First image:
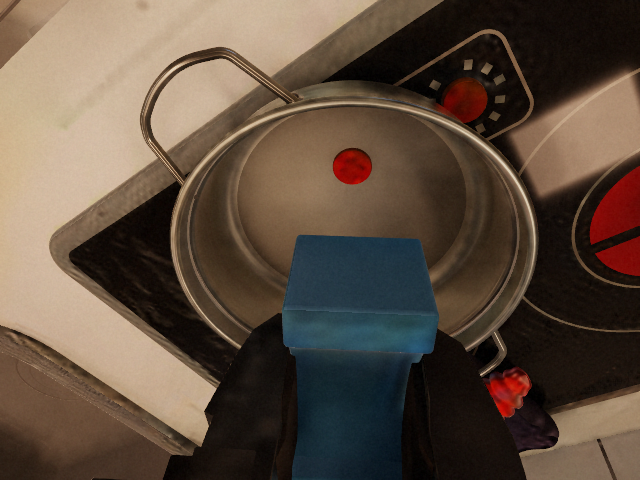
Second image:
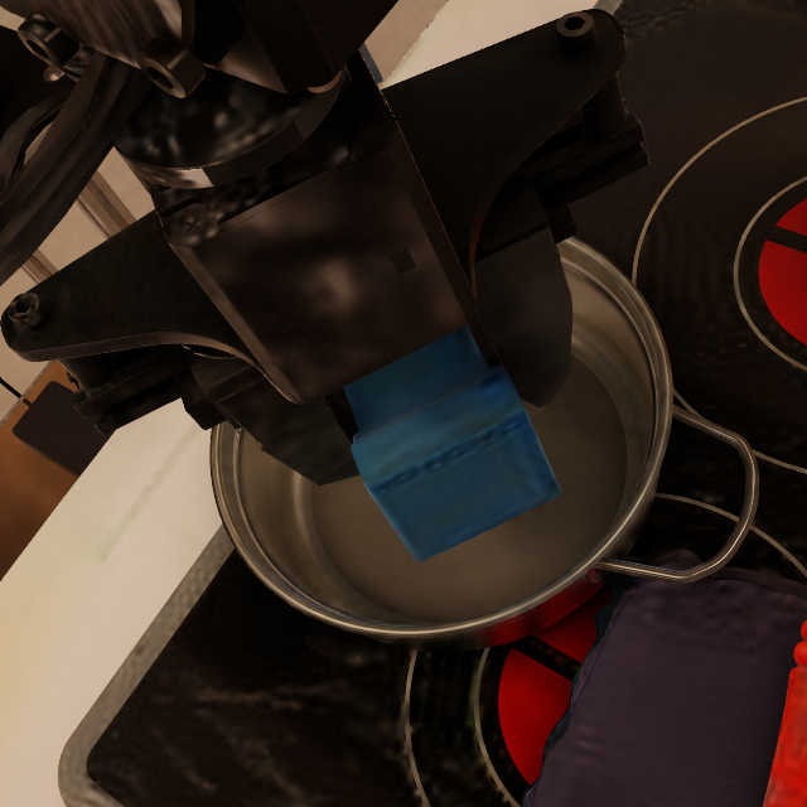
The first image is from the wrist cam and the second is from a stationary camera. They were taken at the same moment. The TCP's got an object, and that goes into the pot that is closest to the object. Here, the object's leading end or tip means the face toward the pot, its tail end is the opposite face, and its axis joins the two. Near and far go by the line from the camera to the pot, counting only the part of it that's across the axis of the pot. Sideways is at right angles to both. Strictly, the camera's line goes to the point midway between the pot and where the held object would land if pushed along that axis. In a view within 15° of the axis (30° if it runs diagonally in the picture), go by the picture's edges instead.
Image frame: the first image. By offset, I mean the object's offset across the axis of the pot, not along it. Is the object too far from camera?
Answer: Yes
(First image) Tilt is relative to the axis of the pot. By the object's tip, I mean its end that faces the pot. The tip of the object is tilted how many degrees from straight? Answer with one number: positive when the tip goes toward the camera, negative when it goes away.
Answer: -6°
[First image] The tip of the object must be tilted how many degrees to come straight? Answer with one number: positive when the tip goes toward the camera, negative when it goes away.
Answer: +6°
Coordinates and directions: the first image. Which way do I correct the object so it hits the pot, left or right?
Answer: left
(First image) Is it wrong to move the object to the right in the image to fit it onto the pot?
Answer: Yes
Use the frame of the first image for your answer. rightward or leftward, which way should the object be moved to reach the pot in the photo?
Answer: leftward
